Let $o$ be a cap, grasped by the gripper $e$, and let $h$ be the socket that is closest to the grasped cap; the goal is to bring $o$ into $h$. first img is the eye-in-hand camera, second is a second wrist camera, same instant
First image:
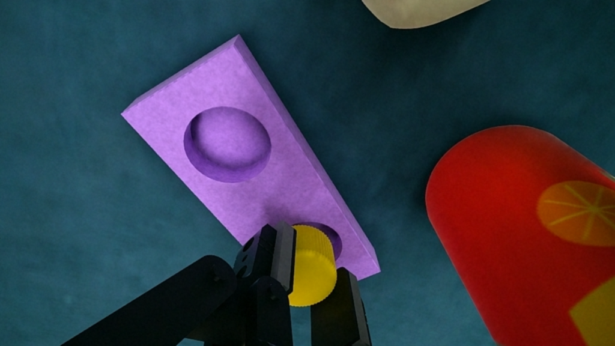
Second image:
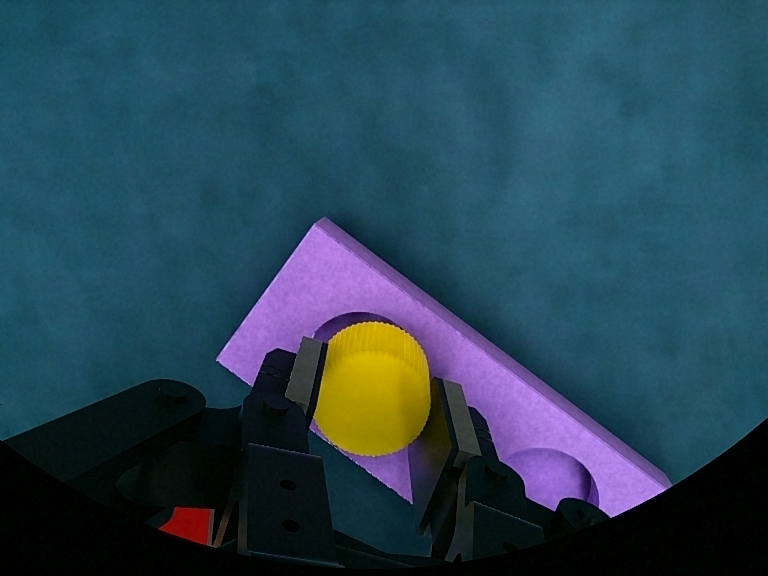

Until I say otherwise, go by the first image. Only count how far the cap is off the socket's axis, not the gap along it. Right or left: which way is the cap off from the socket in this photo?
It's off to the left.
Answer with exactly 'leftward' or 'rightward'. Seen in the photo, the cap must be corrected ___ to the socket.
rightward
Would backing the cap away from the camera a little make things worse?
No
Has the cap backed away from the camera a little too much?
No
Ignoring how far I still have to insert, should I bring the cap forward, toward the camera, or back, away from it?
I should bring it back.
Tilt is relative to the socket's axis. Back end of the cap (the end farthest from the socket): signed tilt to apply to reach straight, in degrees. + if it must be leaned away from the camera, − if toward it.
9°
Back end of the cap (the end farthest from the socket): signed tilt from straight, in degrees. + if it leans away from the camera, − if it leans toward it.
-9°
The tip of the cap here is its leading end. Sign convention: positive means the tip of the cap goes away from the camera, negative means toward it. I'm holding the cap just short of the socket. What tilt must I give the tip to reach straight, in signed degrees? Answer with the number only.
-9
